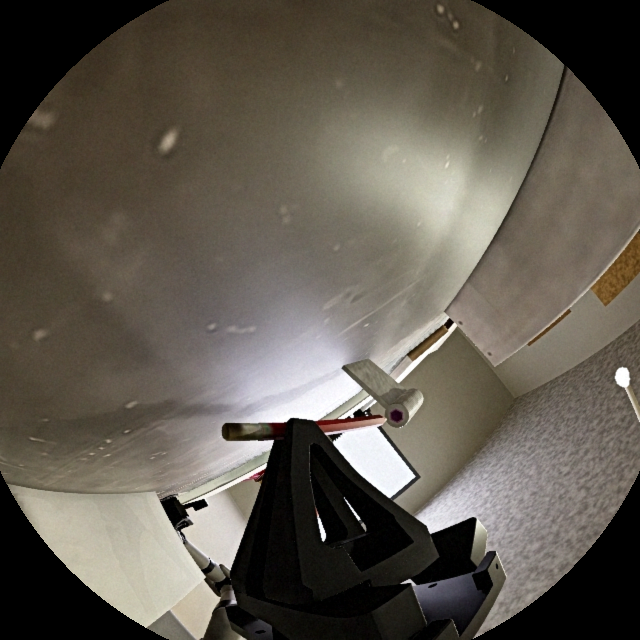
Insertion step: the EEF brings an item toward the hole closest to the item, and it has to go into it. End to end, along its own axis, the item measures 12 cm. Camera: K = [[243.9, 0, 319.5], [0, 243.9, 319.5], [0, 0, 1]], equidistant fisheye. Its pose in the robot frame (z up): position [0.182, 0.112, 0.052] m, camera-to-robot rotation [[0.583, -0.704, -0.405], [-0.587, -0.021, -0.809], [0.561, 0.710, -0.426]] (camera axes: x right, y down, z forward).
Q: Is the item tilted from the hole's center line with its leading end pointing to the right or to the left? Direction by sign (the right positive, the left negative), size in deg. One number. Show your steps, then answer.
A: Leading end at [386, 419]
50 mm back along its center line: [341, 425]
If it were straight, that would be at [354, 447]
The difference has a component of 15.4 px to the left
At about 1.59 px/mm, that's 15.4 / 1.59 = 9.7 mm
Its back end leans asin(9.7 / 50) = 11° that way, so its leading end points to the right
Answer: 11
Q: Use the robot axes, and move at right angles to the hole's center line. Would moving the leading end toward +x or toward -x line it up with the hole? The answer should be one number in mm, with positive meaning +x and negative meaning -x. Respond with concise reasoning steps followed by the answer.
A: Move to the right ≈ 1.2 mm, along [0.72, 0.00, 0.69]
Move toward the bottom of the picture ≈ 4.2 mm, along [-0.69, 0.00, 0.72]
x: 1.2 × 0.72 + 4.2 × -0.69 = -2.0 mm
Answer: -2.0
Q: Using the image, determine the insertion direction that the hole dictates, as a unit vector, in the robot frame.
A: [0.00, -1.00, 0.00]
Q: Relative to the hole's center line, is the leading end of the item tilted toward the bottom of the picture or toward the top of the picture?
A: Down
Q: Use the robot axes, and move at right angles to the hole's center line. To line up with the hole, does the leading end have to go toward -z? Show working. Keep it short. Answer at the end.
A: Move to the right ≈ 1.2 mm, along [0.72, 0.00, 0.69]
Move toward the bottom of the picture ≈ 4.2 mm, along [-0.69, 0.00, 0.72]
z: 1.2 × 0.69 + 4.2 × 0.72 = 3.9 mm
Answer: No
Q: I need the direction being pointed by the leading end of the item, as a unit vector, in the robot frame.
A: [-0.01, -0.96, 0.29]
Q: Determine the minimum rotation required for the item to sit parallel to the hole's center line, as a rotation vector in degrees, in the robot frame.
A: [17, 0, 0]
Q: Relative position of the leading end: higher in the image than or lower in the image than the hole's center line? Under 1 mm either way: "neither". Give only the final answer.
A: Higher
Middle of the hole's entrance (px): [396, 415]
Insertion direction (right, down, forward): [0.59, 0.02, 0.81]
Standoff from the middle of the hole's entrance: 19.8 mm
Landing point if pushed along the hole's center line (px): [395, 410]
